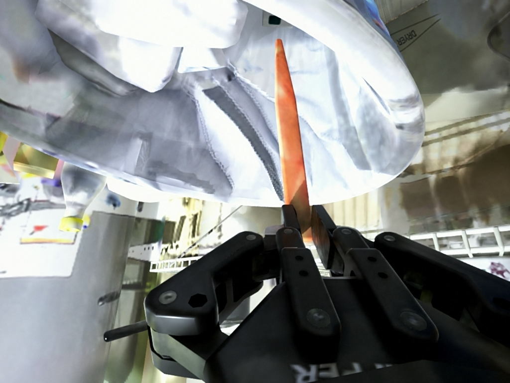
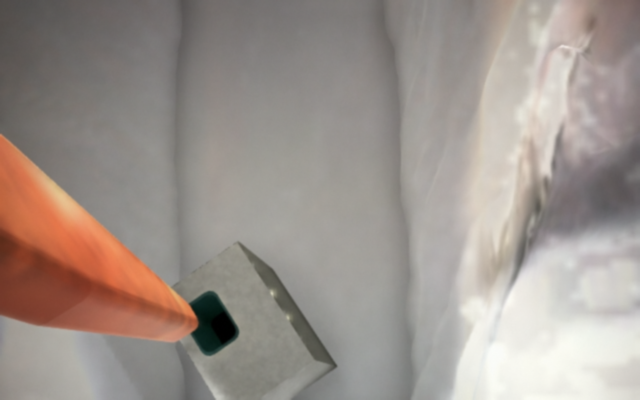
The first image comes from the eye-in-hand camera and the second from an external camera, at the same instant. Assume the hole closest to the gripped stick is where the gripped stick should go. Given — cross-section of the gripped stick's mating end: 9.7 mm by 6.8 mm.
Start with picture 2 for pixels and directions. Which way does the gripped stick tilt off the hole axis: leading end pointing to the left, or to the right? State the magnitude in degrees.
Left, 6°
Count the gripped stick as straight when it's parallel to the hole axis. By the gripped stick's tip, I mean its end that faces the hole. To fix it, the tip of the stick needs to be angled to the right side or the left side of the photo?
It needs to be angled to the right side.
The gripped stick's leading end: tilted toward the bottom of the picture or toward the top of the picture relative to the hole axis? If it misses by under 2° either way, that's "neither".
neither
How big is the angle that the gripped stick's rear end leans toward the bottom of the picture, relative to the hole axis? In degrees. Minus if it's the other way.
-1
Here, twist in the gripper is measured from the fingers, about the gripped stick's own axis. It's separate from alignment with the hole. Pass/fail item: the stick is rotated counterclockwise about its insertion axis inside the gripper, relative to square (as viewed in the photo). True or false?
False
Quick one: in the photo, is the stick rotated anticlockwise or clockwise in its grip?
It's rotated clockwise in its grip.
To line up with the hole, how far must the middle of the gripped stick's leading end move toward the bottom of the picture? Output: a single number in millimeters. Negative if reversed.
-2
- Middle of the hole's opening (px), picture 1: (274, 20)
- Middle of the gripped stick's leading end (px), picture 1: (278, 41)
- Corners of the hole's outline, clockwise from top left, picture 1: (269, 15), (280, 16), (279, 24), (268, 23)
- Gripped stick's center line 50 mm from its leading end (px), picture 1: (282, 75)
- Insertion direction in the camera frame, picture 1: [0.02, -0.93, 0.36]
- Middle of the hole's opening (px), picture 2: (209, 323)
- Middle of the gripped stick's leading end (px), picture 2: (179, 322)
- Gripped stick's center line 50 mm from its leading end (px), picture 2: (111, 283)
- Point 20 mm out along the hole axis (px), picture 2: (185, 315)
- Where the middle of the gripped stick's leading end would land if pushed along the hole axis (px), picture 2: (219, 333)
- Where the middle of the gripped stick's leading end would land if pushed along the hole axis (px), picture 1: (278, 19)
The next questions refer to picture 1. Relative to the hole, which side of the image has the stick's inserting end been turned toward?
Left
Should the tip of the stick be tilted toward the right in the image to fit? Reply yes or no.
yes
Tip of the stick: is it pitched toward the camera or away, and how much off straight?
Away, 5°
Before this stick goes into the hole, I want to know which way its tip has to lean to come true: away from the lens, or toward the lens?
Toward the lens
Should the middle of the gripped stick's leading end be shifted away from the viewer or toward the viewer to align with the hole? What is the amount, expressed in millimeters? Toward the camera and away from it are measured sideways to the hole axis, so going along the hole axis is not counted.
0 mm
